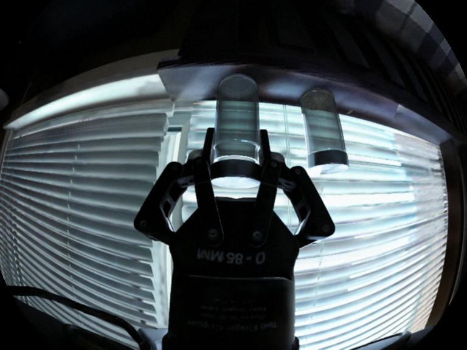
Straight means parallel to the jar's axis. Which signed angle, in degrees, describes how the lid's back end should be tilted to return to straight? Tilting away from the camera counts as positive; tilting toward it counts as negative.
+4°
